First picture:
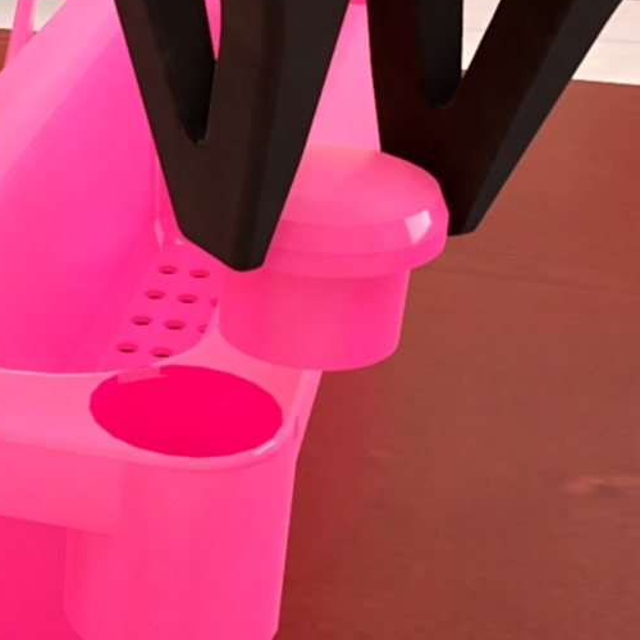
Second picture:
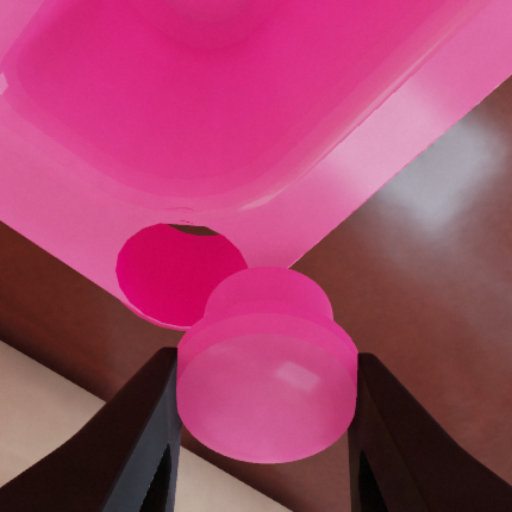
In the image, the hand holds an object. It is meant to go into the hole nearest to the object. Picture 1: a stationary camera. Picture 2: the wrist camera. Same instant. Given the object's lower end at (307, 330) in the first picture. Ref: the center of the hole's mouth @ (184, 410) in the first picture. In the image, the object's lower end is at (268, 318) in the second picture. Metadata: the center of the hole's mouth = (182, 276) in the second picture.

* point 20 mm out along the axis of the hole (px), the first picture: (195, 266)
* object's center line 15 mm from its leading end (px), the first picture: (319, 220)
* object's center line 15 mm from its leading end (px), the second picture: (266, 379)
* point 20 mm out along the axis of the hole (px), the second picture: (167, 350)
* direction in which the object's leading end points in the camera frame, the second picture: [0.02, -0.56, 0.83]
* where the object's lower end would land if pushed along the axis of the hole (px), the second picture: (270, 286)
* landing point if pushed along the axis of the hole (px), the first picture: (300, 393)

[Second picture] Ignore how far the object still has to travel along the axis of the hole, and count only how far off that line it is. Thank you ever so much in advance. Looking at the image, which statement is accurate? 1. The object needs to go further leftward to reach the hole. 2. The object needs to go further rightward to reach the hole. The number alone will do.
1

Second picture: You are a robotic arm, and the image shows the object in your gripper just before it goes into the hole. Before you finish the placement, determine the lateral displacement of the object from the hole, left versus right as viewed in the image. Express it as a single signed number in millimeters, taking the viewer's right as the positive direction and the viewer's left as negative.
+15.9 mm

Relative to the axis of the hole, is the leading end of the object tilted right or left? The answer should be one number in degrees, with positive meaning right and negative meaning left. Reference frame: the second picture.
0
